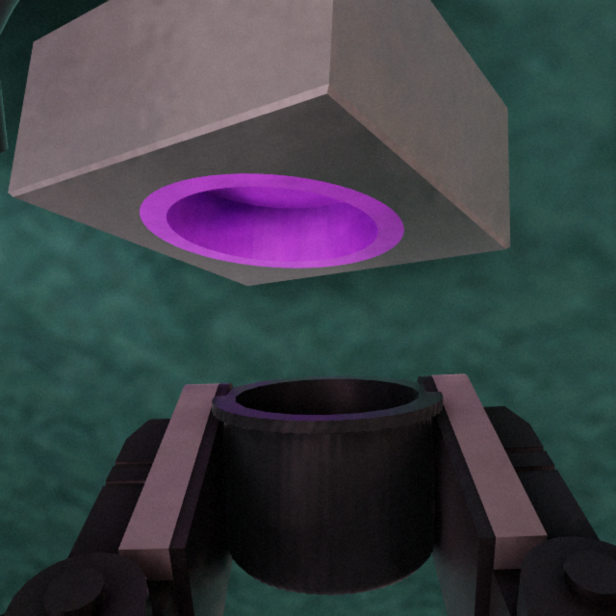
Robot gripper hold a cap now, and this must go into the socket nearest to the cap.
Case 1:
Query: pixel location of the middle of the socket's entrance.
x=272, y=229
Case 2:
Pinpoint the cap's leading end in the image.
x=326, y=394
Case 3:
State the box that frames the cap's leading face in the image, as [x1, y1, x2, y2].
[212, 375, 442, 421]
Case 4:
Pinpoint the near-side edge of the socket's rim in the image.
x=269, y=187
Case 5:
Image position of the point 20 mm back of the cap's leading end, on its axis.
x=330, y=535
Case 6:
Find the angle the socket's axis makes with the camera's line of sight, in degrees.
70 degrees
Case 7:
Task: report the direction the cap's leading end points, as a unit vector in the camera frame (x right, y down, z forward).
[-0.03, -1.00, -0.06]
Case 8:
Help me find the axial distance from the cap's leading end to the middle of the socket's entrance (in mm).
25.8 mm
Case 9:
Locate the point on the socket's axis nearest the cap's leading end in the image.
x=261, y=395
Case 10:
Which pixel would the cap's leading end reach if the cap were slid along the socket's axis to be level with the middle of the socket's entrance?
x=334, y=219
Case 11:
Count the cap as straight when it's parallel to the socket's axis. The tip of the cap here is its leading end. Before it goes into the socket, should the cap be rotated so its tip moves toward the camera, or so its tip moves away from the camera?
It should be rotated so its tip moves away from the camera.
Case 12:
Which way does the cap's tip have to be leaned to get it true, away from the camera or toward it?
Away
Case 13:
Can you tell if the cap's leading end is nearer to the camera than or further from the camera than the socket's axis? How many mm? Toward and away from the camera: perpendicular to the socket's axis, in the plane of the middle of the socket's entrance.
Nearer, 5.9 mm
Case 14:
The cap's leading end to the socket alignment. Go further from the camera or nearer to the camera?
Further
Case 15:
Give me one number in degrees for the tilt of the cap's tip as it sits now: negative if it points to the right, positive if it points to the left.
+5°
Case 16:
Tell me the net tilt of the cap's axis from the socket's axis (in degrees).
17 degrees
